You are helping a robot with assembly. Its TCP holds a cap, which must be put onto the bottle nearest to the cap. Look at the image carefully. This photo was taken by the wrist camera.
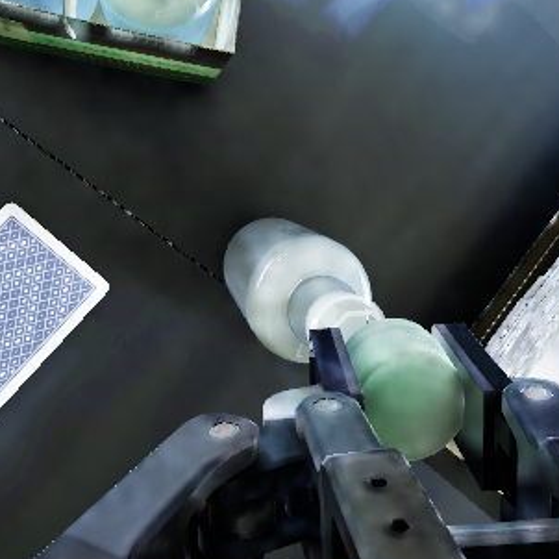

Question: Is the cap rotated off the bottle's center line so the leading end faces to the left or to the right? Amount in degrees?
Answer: 7° right
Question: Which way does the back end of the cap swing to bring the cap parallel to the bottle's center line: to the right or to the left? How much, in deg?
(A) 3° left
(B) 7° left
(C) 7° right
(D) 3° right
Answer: C
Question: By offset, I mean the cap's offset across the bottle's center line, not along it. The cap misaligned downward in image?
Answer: No
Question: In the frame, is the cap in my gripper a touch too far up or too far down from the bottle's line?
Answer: up
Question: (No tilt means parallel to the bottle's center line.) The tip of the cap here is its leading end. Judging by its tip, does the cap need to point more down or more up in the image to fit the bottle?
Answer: down
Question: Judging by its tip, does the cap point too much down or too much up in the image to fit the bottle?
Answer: up
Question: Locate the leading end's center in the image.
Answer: (389,367)
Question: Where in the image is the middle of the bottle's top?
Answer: (360,344)
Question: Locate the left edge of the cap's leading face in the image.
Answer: (336,368)
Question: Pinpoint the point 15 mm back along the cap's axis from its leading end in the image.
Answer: (404,397)
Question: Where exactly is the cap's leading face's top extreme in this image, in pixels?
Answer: (391,317)
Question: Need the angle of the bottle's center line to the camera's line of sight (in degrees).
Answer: 22
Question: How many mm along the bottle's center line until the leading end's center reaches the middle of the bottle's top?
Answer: 32.8 mm
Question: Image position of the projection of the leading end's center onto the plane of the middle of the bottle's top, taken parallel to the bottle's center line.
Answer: (350,334)
